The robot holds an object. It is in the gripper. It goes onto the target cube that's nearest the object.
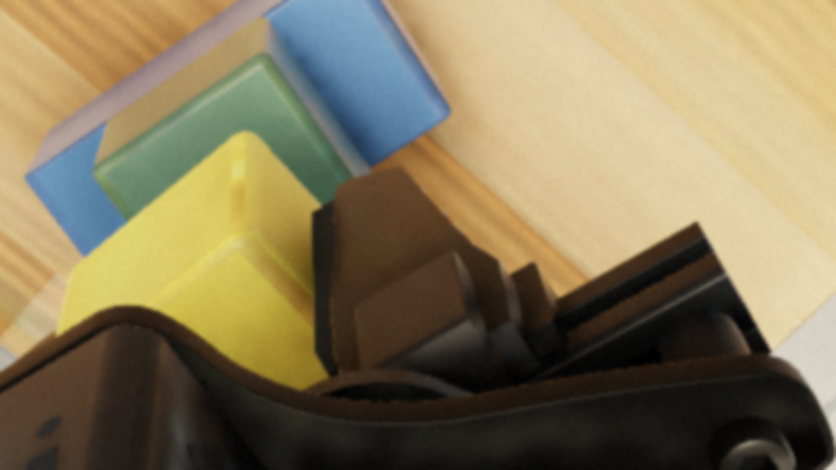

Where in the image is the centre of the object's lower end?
(238, 285)
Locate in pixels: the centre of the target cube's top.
(240, 203)
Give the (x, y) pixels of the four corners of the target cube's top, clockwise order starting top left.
(86, 173), (265, 50), (391, 233), (217, 346)
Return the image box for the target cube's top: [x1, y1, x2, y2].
[86, 50, 391, 346]
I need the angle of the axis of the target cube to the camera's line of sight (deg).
16
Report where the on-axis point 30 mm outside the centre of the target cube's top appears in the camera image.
(239, 274)
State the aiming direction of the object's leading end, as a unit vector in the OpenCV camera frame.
[-0.02, -0.50, 0.87]
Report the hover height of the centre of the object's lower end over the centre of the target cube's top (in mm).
27
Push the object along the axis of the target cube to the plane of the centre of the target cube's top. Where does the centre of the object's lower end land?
(239, 220)
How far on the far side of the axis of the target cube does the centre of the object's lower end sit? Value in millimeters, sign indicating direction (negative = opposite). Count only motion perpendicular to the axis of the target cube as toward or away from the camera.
2
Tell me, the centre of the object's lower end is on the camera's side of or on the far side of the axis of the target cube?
Far side
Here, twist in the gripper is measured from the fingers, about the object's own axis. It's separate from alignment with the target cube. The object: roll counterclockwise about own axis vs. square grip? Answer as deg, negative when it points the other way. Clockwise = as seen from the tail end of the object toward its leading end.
7
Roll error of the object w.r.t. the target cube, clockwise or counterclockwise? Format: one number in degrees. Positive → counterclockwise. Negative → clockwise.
6
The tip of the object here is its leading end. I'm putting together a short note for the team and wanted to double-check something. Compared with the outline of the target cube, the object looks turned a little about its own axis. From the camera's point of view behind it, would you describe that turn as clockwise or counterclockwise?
Counterclockwise
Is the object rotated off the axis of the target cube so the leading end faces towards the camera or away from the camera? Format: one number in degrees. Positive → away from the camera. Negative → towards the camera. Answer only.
-8
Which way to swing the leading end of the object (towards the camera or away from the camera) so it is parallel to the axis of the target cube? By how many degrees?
8 deg away
